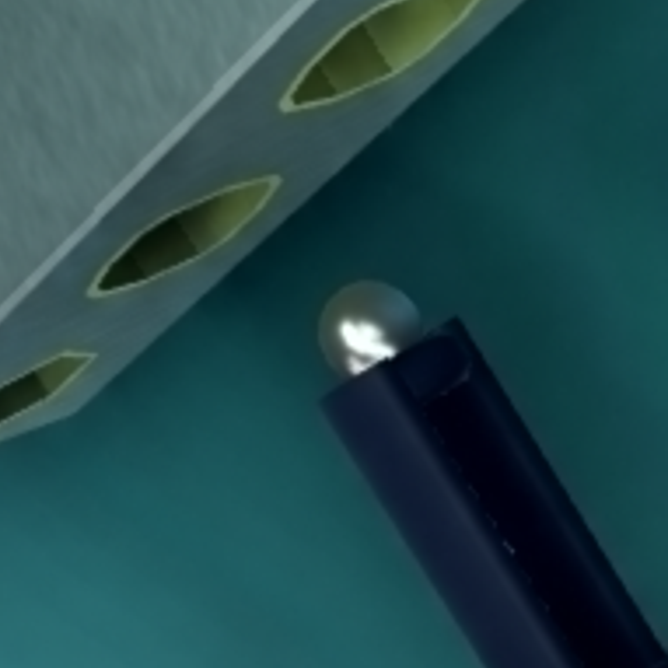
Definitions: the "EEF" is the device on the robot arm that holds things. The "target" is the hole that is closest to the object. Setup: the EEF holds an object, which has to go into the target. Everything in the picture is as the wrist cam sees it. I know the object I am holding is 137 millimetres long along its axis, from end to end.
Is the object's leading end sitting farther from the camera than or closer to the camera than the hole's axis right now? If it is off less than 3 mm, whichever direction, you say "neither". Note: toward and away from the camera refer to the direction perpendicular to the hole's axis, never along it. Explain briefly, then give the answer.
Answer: Leading end at [343, 287], hole at [184, 236]
Gap along the axis ≈ 9.3 mm
Pushed straight in, it lands at [271, 175]
Its miss has a component of 6.7 px closer to the camera
Scale that way ≈ 3.41 px/mm
Offset = 6.7 / 3.41 = 2.0 mm
So: neither

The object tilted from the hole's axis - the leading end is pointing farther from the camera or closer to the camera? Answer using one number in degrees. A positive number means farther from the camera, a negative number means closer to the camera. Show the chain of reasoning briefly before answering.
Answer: If it were straight, the object would be seen about 80° from end-on
It's seen about 86° from end-on
Its back end leans 86 - 80 = 6° farther from the camera, so its leading end points closer to the camera
So: -6

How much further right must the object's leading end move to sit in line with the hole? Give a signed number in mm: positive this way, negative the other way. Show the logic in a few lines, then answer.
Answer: Leading end at [343, 287], hole at [184, 236]
Gap along the axis ≈ 9.3 mm
Pushed straight in, it lands at [271, 175]
Its miss has a component of 105.9 px right
Scale that way ≈ 14.05 px/mm
Offset = 105.9 / 14.05 = 7.5 mm
So: -7.5
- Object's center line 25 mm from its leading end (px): [529, 585]
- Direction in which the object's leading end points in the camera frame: [-0.52, -0.84, -0.19]
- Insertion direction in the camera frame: [-0.53, -0.84, -0.09]
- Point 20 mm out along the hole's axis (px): [338, 474]
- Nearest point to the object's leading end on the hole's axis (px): [256, 347]
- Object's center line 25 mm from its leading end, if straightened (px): [532, 584]
